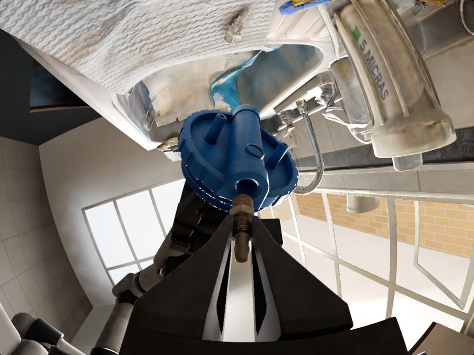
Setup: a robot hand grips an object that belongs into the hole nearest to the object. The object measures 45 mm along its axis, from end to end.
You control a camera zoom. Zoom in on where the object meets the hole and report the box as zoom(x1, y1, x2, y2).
zoom(150, 170, 280, 300)
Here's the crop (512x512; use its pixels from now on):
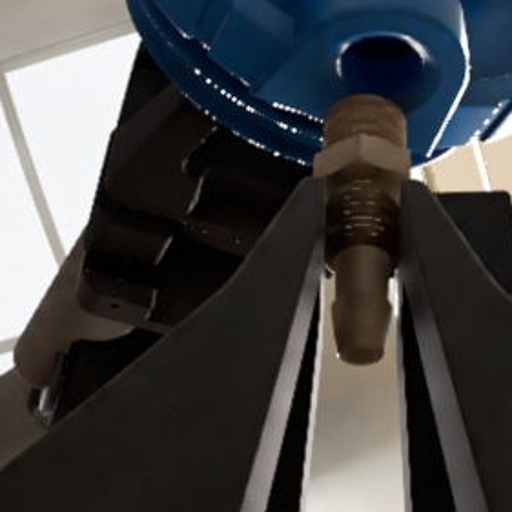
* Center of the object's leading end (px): (364, 122)
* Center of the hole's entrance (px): (380, 76)
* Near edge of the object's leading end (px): (364, 91)
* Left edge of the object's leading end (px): (323, 122)
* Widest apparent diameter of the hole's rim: 109 px
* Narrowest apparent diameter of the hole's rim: 77 px
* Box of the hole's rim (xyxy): [325, 35, 434, 113]
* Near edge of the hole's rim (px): (380, 35)
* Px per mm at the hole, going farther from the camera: 4.5
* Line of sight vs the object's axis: 42°
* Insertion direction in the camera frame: [0.03, -0.66, 0.75]
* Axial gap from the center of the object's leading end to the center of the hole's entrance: 1.7 mm
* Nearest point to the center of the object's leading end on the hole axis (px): (380, 84)
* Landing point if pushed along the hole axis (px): (364, 115)

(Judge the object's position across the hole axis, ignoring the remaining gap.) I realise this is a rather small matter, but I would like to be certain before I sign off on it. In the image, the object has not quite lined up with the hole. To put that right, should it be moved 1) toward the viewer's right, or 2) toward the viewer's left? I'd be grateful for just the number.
1

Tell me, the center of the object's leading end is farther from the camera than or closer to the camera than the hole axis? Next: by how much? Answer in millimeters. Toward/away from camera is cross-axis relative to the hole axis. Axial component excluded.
Farther, 9.1 mm

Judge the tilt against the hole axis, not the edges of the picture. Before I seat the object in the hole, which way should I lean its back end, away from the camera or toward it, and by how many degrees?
Away from the camera, by 7 degrees.

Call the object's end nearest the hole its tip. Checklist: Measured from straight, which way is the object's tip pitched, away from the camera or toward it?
The tip is pitched 7° away from the camera.
